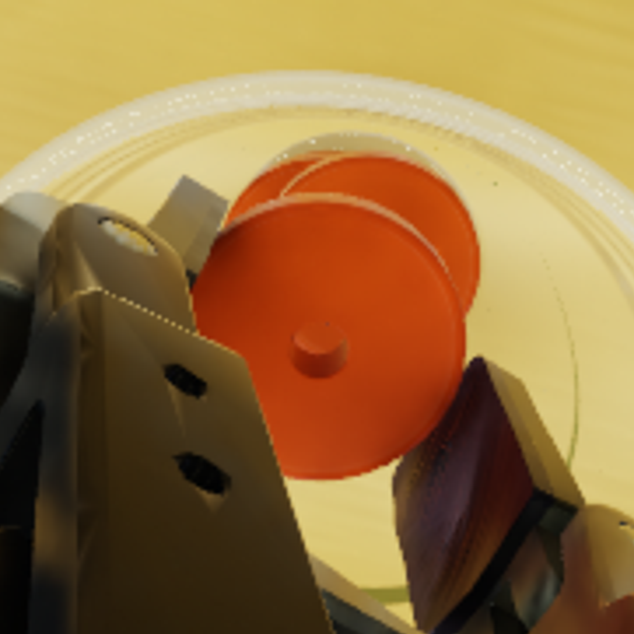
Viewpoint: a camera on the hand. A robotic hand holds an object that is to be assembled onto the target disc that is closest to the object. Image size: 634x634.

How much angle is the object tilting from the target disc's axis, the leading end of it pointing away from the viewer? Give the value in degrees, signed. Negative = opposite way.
2
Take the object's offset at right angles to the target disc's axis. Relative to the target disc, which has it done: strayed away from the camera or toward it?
toward
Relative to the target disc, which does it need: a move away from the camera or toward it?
away
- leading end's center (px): (318, 328)
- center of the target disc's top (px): (368, 269)
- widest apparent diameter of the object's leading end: 279 px
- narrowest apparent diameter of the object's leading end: 263 px
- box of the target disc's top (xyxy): [258, 160, 479, 371]
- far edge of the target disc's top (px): (352, 371)
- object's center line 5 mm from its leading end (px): (318, 340)
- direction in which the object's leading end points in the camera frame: [0.00, -0.28, 0.96]
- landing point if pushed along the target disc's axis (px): (332, 257)
